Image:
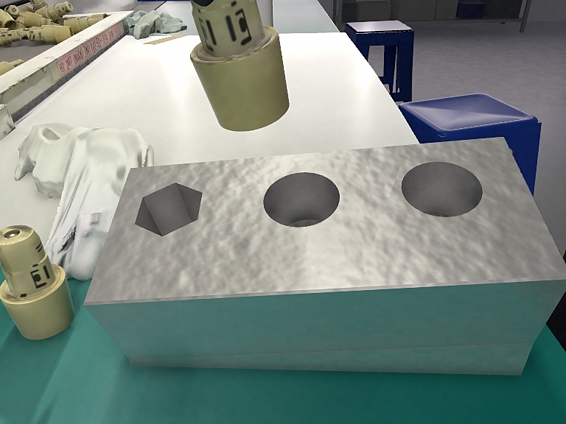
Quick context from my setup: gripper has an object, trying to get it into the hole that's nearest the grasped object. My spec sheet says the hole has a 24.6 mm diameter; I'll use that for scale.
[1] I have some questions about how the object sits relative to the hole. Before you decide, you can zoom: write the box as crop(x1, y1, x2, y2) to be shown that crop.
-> crop(140, 0, 470, 330)
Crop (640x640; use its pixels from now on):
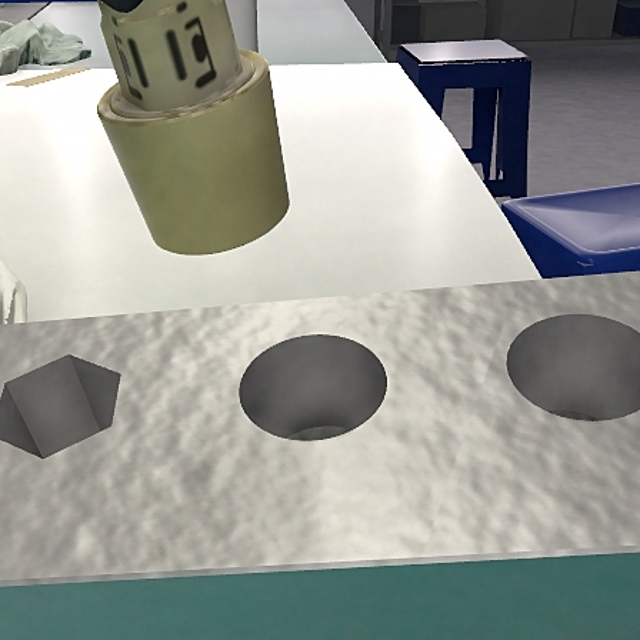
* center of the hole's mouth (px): (312, 384)
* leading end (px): (220, 218)
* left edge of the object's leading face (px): (151, 235)
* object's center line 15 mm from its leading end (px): (191, 117)
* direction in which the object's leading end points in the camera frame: [0.22, 0.74, 0.64]
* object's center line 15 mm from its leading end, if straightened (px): (201, 121)
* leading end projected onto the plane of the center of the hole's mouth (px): (253, 379)
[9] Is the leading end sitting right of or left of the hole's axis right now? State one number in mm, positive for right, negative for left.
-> -9.5
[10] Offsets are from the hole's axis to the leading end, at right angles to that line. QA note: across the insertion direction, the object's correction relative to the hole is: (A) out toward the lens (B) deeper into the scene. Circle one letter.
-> A
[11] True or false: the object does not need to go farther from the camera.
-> True
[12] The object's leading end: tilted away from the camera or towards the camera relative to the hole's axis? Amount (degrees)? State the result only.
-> 7° towards
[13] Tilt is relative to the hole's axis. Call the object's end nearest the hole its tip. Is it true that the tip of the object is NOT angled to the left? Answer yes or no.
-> yes
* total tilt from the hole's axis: 9°
